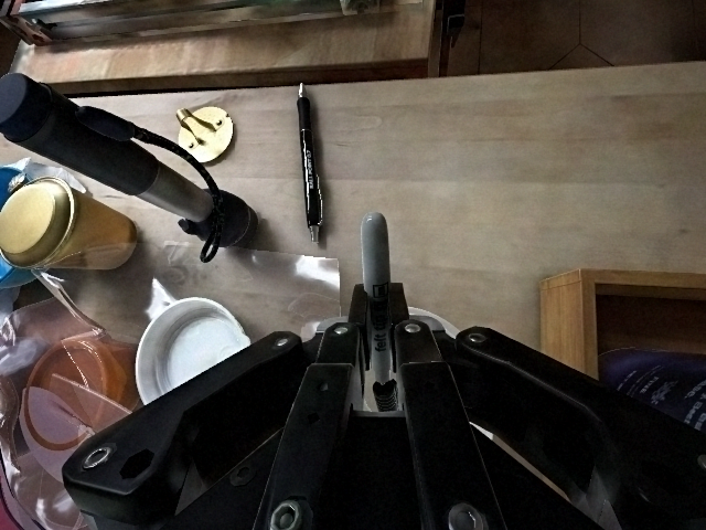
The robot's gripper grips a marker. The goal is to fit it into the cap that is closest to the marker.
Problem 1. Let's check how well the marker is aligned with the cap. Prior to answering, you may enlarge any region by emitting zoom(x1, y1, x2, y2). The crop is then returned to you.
zoom(320, 310, 440, 430)
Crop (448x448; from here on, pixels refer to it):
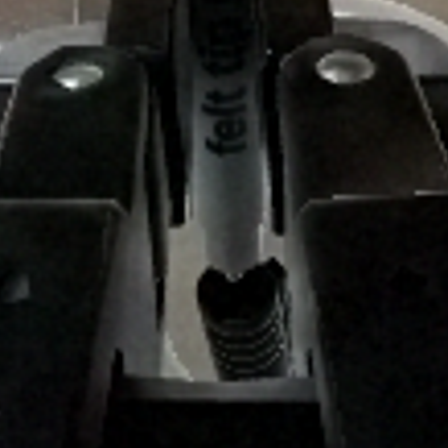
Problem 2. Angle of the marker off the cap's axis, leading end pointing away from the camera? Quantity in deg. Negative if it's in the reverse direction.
+2
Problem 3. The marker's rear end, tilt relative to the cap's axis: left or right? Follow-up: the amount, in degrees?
right, 6°
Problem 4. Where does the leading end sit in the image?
[233, 276]
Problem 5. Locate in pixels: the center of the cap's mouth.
[235, 288]
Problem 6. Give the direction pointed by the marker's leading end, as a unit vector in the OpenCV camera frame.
[0.09, 0.83, 0.56]
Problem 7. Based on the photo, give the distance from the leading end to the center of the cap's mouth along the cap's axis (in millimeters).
3 mm
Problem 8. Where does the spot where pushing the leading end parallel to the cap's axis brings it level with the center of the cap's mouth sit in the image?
[236, 287]
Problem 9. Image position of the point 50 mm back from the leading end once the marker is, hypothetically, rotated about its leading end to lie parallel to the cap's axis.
[180, 31]
